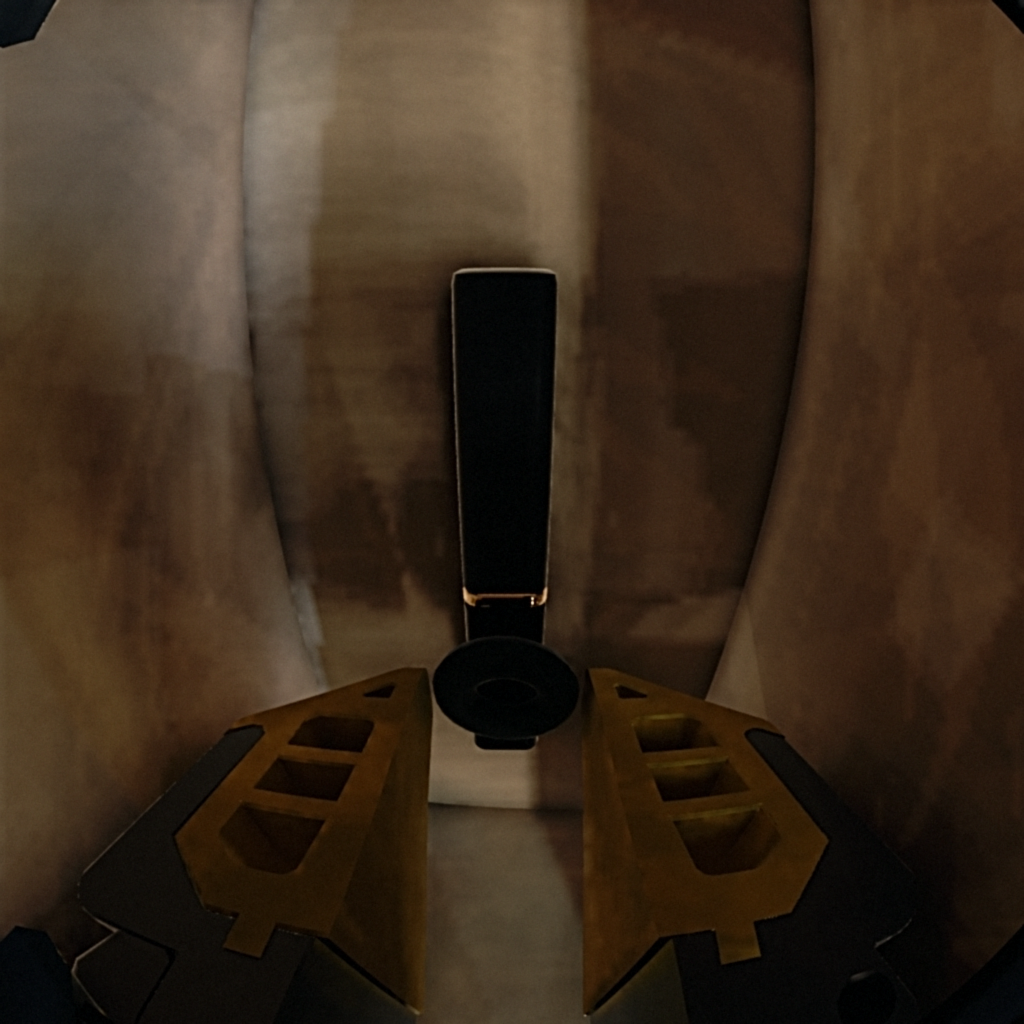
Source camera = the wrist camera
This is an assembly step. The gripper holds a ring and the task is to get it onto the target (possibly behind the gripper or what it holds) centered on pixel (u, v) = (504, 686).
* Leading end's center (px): (506, 678)
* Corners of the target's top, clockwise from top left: (465, 595), (544, 596), (534, 752), (475, 751)
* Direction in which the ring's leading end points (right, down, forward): [0.01, -0.55, 0.84]
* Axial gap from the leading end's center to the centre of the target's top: 4.3 mm
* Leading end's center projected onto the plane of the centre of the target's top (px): (507, 662)
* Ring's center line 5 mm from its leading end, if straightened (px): (506, 698)
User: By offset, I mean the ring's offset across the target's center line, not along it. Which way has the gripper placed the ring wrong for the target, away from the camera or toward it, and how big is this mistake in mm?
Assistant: Toward the camera, 6.9 mm.
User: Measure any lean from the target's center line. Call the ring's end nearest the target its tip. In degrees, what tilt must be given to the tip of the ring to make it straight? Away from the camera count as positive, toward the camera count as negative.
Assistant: +5°
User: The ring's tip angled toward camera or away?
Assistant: toward
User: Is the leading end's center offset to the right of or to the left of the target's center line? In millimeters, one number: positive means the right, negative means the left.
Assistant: +0.3
